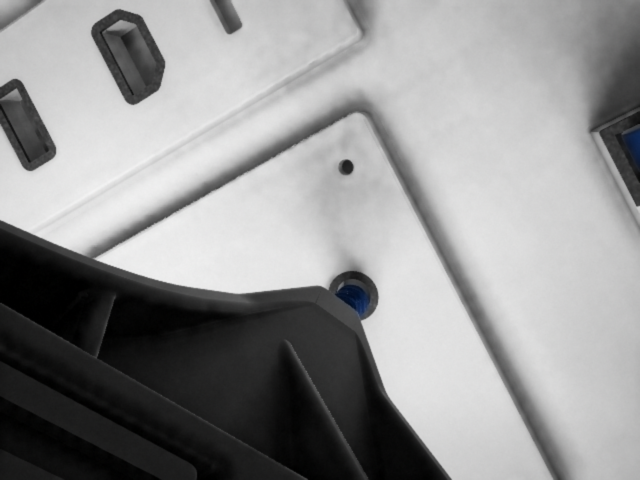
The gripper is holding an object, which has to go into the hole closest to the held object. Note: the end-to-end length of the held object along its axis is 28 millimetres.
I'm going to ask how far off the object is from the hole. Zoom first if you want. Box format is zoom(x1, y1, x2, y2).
zoom(310, 260, 410, 360)
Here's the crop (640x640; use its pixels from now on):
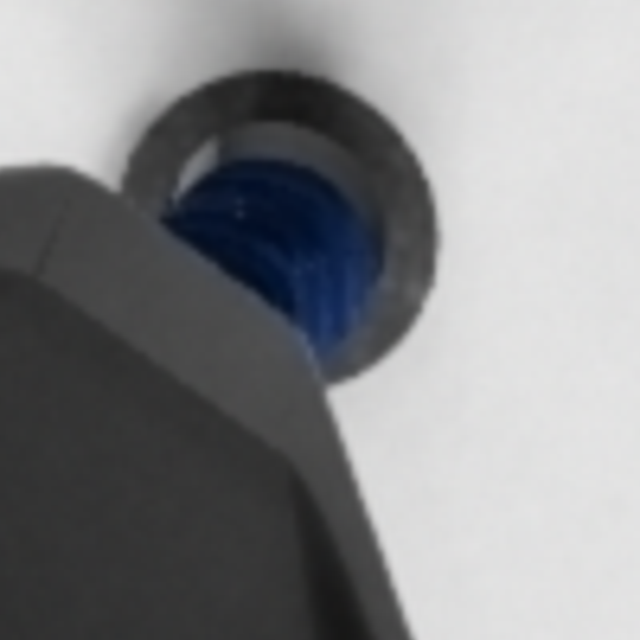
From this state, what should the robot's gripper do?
Swing the object's tail end 4° to the right and 7° toward the top of the picture, pivoting on its leading end. Then push it straight in.
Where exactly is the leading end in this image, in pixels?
(271, 256)
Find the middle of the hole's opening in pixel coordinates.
(275, 233)
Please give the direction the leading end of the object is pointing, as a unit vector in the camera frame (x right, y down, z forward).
[0.32, -0.25, 0.92]
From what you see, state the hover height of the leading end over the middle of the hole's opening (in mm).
3
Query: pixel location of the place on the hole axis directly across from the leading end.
(259, 250)
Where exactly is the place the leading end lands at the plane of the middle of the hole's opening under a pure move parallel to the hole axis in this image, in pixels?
(287, 239)
